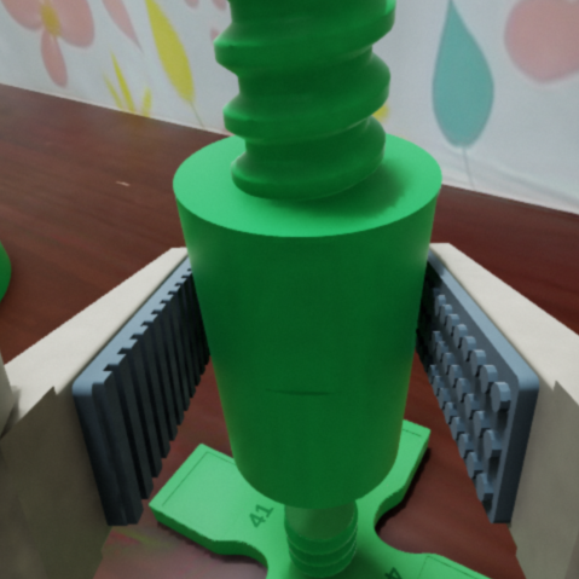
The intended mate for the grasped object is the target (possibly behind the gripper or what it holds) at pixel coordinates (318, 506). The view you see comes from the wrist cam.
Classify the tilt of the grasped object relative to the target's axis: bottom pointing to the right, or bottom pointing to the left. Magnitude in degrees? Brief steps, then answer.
Bottom at [314, 434]
50 mm back along its center line: [309, 262]
If it were straight, that would be at [304, 264]
The difference has a component of 5.6 px to the right
At about 5.49 px/mm, that's 5.6 / 5.49 = 1.0 mm
Its rear end leans asin(1.0 / 50) = 1° that way, so its bottom points to the left
Final answer: left, 1 degree
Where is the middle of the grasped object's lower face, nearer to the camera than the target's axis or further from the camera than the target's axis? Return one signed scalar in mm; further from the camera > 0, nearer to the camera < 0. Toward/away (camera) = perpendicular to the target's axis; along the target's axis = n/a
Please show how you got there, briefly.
Bottom at [314, 434], target at [318, 506]
Gap along the axis ≈ 38.9 mm
Pushed straight on, it lands at [319, 512]
Its miss has a component of 5.6 px nearer to the camera
Scale that way ≈ 2.93 px/mm
Offset = 5.6 / 2.93 = 1.9 mm
Final answer: -1.9
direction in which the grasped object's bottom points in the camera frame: [0.02, 0.72, 0.69]
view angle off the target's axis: 30 degrees
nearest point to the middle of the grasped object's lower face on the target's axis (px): [313, 428]
